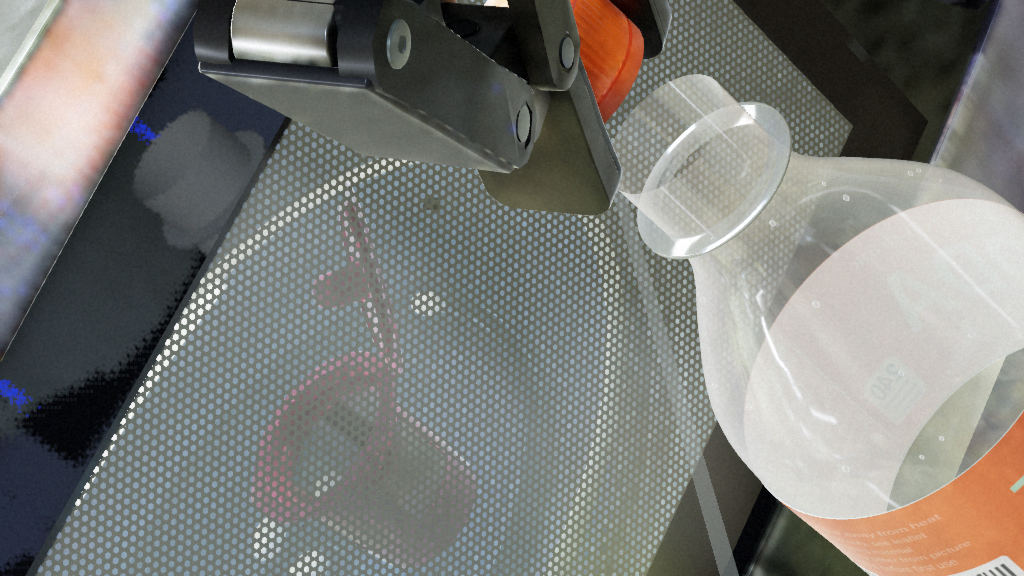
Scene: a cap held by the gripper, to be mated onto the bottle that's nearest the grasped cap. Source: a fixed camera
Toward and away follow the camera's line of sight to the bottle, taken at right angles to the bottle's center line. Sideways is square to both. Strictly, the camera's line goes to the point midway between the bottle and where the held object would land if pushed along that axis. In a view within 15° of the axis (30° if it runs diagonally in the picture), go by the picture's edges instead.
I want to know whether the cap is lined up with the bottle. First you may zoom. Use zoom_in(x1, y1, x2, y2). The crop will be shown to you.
zoom_in(370, 0, 870, 500)
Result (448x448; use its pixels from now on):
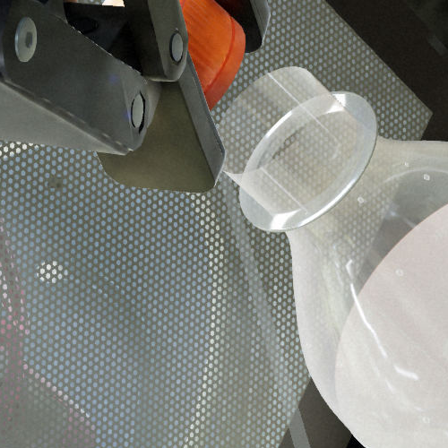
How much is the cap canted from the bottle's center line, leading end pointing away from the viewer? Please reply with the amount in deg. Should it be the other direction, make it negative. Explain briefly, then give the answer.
Leading end at (184, 81)
10 mm back along its center line: (148, 49)
If it were straight, that would be at (149, 49)
The difference has a component of 1.2 px away from the viewer
At about 2.7 px/mm, that's 1.2 / 2.7 = 0.4 mm
Its rear end leans asin(0.4 / 10) = 2° that way, so its leading end points toward the viewer
Final answer: -2
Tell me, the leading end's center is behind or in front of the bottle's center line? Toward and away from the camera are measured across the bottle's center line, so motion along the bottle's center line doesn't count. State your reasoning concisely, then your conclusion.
Leading end at (184, 81), bottle at (304, 157)
Gap along the axis ≈ 34.6 mm
Pushed straight on, it lands at (295, 185)
Its miss has a component of 12.3 px toward the viewer
Scale that way ≈ 2.94 px/mm
Offset = 12.3 / 2.94 = 4.2 mm
Final answer: in front
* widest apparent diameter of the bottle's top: 167 px
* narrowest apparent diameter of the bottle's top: 95 px
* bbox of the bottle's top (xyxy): [238, 89, 373, 228]
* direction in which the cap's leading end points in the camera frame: [0.66, 0.55, 0.51]
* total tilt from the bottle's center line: 3°
